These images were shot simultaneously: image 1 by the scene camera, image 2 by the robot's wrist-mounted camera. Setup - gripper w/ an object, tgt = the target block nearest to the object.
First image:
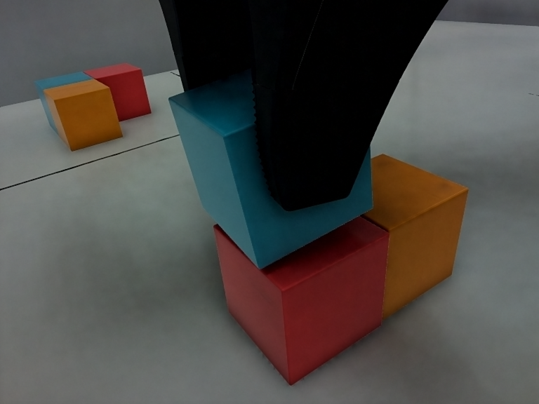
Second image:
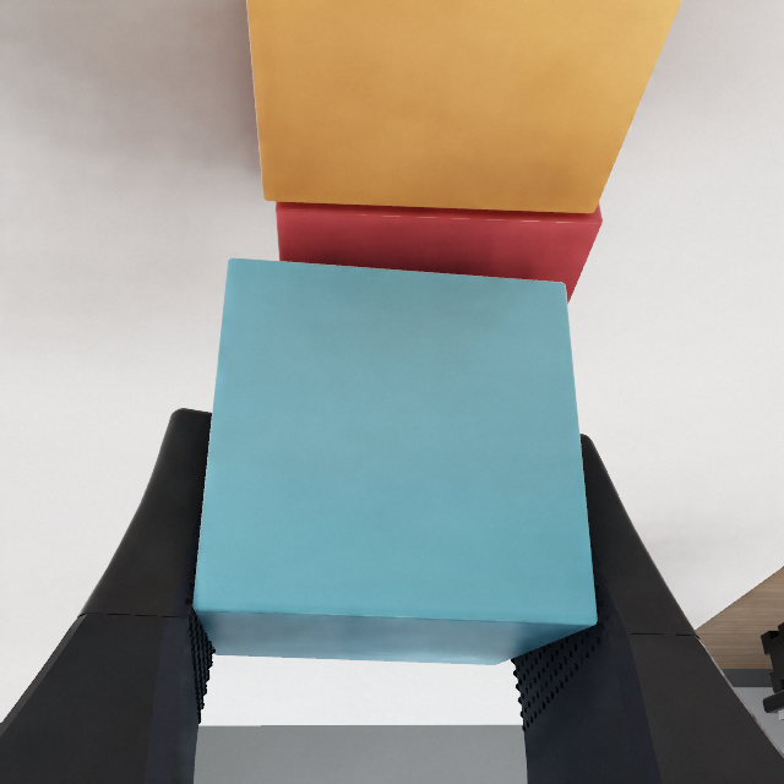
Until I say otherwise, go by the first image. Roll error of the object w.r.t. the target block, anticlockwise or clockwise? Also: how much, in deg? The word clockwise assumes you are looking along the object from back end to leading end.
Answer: clockwise, 4 degrees

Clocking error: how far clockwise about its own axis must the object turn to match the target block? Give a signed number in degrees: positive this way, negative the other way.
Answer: -4

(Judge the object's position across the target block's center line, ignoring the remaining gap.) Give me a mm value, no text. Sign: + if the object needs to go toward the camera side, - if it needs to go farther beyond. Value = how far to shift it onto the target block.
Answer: 4.9

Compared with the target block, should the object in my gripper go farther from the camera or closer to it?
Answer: It should go closer to the camera.

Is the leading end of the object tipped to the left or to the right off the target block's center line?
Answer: right

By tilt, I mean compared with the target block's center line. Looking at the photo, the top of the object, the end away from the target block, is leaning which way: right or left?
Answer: left

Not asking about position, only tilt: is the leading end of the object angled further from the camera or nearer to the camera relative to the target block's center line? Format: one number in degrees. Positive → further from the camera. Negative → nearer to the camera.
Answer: +3

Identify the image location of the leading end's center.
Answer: (282, 208)

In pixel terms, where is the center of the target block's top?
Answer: (297, 228)

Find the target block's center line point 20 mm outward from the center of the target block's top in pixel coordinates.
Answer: (294, 172)

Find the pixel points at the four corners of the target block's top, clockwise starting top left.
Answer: (211, 225), (307, 185), (391, 232), (282, 291)

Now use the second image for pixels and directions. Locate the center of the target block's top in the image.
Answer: (425, 314)

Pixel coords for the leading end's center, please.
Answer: (379, 345)

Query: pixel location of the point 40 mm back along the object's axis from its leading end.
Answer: (375, 645)

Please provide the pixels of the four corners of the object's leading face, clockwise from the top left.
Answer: (224, 254), (566, 280), (488, 408), (236, 394)

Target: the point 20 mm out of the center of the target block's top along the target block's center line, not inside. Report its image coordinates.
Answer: (430, 440)

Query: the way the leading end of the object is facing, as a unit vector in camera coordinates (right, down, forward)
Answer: [0.00, -0.91, 0.41]

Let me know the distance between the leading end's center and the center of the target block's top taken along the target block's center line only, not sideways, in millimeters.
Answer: 4.9 mm

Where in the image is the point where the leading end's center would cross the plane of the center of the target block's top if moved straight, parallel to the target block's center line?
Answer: (378, 316)

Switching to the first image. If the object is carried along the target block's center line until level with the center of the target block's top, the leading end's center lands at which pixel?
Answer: (283, 221)

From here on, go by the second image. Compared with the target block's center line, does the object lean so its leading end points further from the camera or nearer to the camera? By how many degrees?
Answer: nearer, 7 degrees

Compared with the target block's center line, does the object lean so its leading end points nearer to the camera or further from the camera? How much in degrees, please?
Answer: nearer, 7 degrees
